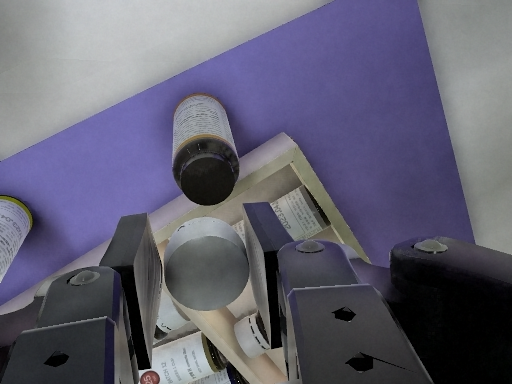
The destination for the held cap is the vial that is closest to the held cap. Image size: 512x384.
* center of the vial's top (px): x=207, y=182
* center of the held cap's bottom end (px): x=204, y=251
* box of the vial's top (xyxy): [180, 157, 234, 205]
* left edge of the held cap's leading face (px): x=166, y=256
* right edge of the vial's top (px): x=235, y=179
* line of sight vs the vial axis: 25.4 degrees
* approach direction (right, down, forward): [-0.14, -0.44, 0.88]
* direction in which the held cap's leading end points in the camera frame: [-0.15, -0.31, 0.94]
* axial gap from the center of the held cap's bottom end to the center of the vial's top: 35.7 mm
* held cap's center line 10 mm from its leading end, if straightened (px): x=206, y=273
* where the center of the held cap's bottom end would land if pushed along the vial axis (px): x=200, y=193

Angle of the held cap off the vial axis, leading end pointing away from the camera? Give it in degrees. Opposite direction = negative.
8.3

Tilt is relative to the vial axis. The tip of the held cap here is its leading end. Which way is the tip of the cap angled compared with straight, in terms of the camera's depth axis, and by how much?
Away from the camera, 8.3°

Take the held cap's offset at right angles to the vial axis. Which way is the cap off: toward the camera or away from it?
Away from the camera, 4.0 mm.

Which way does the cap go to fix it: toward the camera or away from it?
Toward the camera, 4.0 mm.
